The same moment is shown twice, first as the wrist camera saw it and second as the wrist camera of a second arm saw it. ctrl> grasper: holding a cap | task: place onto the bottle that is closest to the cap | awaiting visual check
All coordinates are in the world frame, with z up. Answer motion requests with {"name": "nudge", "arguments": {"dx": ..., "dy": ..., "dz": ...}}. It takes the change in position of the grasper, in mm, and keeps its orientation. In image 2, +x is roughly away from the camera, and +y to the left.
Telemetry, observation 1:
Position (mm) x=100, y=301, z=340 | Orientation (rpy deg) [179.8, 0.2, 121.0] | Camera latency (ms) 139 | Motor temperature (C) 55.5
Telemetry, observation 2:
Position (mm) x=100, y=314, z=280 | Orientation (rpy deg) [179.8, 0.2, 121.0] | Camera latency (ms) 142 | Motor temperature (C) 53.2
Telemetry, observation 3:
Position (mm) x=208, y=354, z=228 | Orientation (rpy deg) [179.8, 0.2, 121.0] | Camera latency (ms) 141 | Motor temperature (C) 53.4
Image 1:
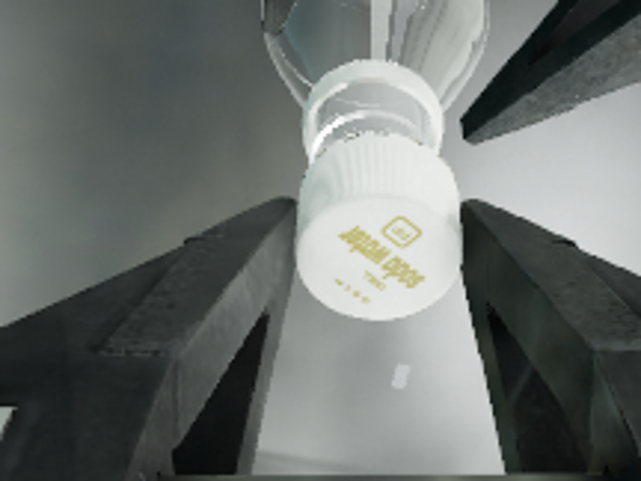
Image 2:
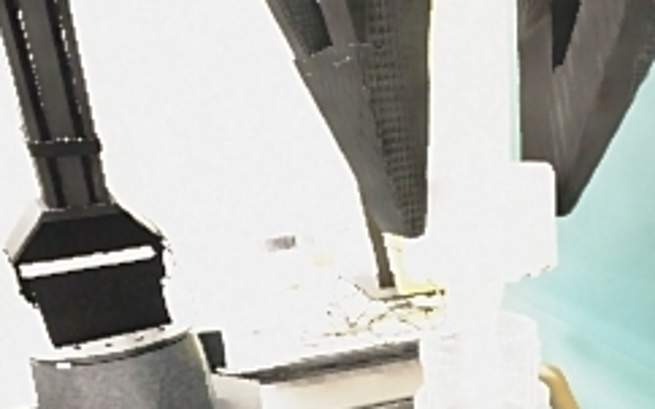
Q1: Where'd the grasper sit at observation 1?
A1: x=100, y=301, z=340
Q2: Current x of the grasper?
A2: 208 mm
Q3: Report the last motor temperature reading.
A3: 53.4 C
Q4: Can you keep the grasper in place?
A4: {"name": "nudge", "arguments": {"dx": 0, "dy": 0, "dz": 0}}
